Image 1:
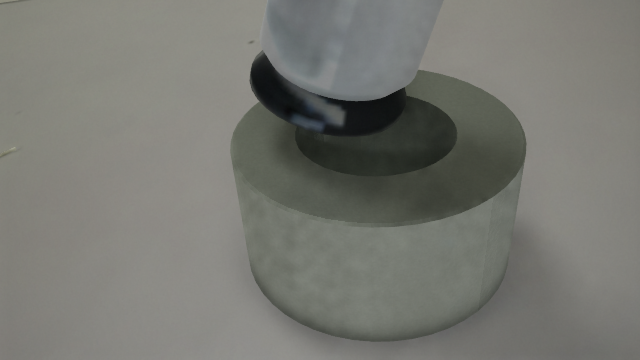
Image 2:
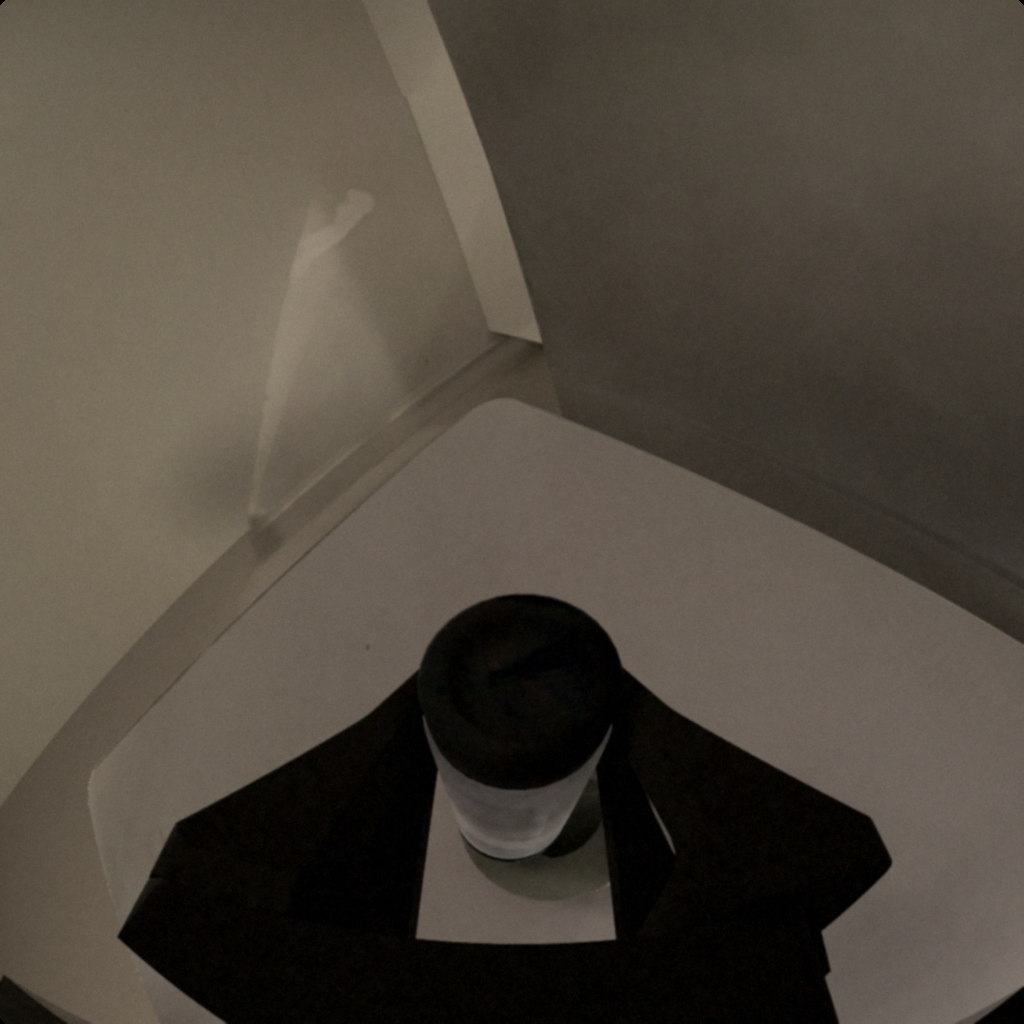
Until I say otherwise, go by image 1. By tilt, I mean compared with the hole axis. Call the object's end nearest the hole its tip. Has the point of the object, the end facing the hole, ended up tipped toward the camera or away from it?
Away from it
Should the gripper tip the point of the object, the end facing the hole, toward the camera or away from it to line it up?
Toward the camera
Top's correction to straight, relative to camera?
5° away from the camera.
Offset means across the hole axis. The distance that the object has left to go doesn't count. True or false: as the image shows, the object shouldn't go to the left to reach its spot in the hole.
True
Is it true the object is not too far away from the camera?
No
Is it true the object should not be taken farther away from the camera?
Yes
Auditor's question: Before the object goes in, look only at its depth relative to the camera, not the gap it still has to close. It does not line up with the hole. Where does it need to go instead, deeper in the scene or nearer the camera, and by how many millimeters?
Nearer the camera, 4.2 mm
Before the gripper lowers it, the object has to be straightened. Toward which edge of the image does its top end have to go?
Left
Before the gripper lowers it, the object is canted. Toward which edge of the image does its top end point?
Right
